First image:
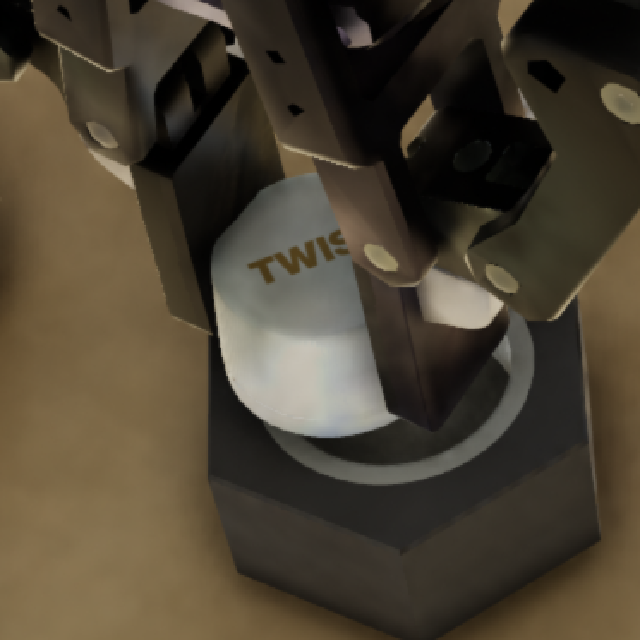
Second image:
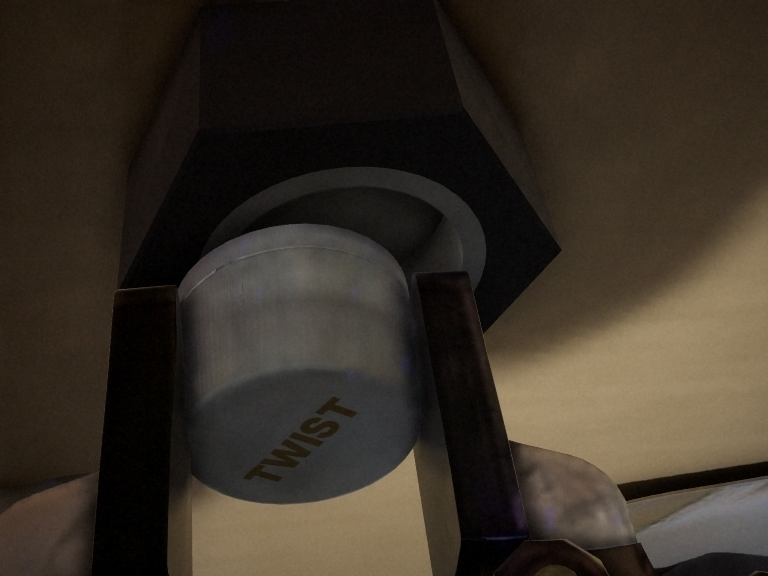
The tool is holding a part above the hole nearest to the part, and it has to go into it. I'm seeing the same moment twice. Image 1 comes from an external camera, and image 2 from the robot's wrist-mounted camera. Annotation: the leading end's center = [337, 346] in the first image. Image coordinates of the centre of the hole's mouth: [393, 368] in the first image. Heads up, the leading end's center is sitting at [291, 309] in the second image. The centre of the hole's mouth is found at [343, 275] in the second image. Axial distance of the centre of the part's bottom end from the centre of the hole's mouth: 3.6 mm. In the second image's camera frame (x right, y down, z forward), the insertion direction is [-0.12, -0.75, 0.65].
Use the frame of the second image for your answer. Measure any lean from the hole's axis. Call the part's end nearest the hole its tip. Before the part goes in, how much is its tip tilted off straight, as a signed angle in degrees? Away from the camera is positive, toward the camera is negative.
+2.0°
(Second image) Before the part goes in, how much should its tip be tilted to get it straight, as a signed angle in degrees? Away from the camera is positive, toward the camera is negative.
-2.0°
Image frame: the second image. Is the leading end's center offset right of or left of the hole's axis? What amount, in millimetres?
left, 7.4 mm
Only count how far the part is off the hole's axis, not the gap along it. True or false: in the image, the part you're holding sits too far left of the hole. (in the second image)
True
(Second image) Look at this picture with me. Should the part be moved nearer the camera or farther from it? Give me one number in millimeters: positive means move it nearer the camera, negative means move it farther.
+1.8 mm
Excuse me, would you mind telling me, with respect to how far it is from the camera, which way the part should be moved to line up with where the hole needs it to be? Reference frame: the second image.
Nearer the camera
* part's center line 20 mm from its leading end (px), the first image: [321, 258]
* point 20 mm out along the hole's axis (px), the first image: [375, 284]
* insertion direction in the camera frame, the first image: [0.14, 0.54, 0.83]
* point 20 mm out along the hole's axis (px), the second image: [358, 395]
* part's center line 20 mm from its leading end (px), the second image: [302, 431]
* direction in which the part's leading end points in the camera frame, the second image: [-0.13, -0.72, 0.68]
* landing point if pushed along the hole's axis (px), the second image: [290, 289]
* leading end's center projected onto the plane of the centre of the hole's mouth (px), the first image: [341, 360]
